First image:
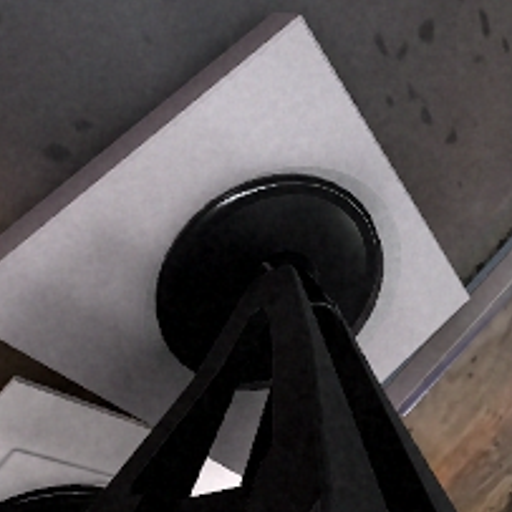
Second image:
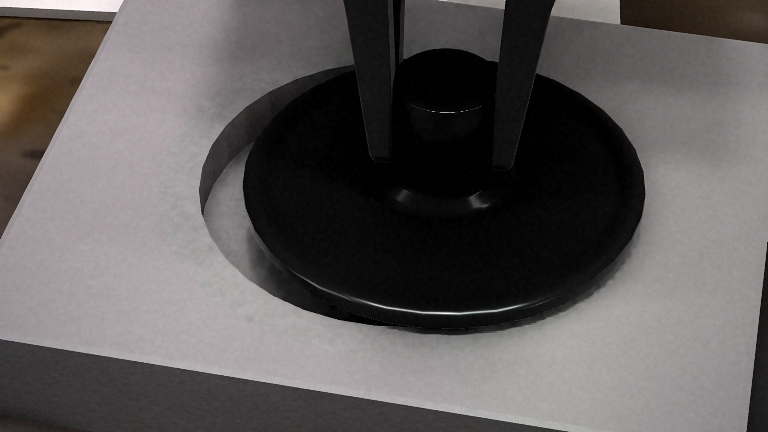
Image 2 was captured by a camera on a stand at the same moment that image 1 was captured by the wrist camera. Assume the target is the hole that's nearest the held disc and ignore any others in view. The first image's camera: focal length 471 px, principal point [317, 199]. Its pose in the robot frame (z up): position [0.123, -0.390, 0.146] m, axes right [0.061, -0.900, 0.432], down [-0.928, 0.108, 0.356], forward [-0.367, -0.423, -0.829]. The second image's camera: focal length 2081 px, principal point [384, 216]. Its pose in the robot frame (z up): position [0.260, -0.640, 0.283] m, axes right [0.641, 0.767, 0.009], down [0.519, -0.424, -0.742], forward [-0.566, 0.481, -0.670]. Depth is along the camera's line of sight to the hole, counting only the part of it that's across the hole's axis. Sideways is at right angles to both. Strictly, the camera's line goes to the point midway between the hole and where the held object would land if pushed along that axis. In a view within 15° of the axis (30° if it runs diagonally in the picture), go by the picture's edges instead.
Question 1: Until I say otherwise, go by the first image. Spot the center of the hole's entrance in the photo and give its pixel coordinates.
[287, 296]

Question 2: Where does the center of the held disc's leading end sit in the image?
[276, 282]

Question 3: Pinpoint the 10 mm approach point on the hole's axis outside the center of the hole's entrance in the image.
[299, 313]

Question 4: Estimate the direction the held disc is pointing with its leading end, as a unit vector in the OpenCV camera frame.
[-0.43, -0.37, 0.82]

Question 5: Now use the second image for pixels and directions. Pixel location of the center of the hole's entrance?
[400, 184]

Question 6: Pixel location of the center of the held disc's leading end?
[443, 190]

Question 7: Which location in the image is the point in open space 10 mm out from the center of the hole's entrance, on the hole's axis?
[400, 144]

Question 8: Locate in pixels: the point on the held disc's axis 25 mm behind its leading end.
[446, 86]

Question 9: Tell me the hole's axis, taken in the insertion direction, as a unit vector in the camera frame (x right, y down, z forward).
[-0.01, 0.74, 0.67]

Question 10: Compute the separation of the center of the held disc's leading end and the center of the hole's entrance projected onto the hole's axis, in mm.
0.7 mm

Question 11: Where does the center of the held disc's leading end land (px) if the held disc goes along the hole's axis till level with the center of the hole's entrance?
[443, 193]

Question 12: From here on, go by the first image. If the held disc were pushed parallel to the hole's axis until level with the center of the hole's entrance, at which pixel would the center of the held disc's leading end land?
[275, 281]

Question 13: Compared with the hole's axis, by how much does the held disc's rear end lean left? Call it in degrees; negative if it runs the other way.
0

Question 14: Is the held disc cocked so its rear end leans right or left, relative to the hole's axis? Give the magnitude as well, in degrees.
0°

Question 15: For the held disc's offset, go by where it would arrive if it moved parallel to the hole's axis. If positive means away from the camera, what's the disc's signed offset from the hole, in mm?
-8.6 mm

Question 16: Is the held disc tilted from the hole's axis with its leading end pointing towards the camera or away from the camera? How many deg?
towards, 1°

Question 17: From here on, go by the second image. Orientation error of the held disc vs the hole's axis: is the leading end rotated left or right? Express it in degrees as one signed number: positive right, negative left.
1

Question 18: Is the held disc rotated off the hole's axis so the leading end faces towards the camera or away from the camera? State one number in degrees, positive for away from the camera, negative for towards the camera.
-1

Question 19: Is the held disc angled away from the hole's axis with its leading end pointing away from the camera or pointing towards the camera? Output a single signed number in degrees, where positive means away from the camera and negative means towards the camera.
-1

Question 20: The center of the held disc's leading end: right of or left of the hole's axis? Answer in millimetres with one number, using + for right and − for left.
8.3

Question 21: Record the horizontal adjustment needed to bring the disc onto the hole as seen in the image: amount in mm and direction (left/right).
8.3 mm left
